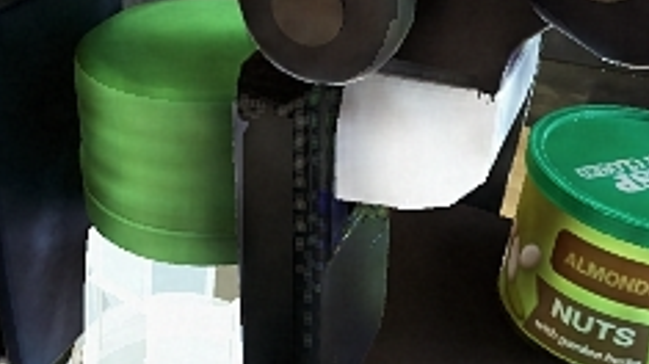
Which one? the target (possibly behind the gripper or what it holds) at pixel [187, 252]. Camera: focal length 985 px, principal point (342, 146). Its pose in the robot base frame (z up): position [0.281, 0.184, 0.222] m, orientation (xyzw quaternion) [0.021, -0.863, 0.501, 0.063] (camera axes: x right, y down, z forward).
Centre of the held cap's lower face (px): (215, 193)
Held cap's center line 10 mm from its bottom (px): (212, 107)
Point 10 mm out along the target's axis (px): (192, 167)
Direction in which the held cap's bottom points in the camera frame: [-0.03, 0.88, 0.48]
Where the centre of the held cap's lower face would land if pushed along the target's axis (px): (212, 224)

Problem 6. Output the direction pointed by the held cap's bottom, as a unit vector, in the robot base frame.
[-0.10, 0.02, -0.99]

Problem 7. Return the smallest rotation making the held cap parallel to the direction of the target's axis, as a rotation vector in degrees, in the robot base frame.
[-1, -6, 0]

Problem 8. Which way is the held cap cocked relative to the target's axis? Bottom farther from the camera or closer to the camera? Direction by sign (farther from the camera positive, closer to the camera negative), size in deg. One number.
-1.3

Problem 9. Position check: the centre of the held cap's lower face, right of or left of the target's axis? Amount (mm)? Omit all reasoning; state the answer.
2.4 mm right

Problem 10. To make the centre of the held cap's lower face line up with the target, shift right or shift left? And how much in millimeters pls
2.4 mm left

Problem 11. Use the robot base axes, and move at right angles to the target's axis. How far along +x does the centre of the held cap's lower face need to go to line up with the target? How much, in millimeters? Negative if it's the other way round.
2.1

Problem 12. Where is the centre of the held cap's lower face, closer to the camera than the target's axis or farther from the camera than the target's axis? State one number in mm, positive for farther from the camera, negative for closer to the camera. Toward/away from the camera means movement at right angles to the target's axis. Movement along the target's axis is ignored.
5.2

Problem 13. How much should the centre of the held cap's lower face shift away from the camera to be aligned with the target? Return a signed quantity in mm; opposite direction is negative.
-5.2
